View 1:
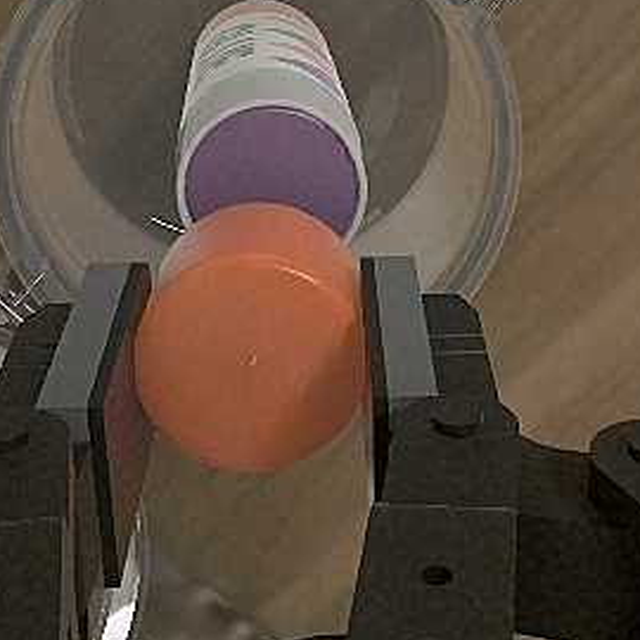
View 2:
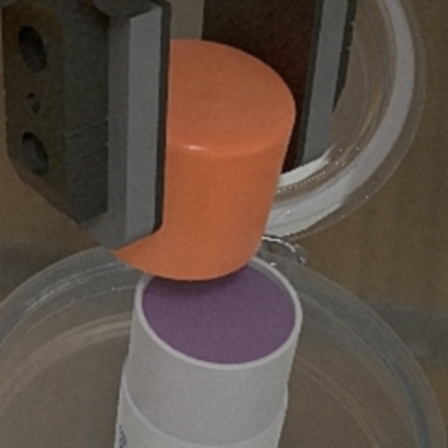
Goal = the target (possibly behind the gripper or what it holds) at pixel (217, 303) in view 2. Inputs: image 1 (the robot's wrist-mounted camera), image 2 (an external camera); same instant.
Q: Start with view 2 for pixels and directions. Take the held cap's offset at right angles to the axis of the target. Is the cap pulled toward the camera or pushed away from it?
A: pushed

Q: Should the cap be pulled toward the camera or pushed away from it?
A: pulled

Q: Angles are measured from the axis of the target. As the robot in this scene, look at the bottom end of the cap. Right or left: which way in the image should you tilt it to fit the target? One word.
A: right

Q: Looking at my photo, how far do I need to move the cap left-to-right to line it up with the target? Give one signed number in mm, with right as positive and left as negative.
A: +8.2 mm

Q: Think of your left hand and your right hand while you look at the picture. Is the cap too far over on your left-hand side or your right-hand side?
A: It's too far over on the left-hand side.

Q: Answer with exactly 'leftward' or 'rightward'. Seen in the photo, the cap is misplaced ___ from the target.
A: leftward
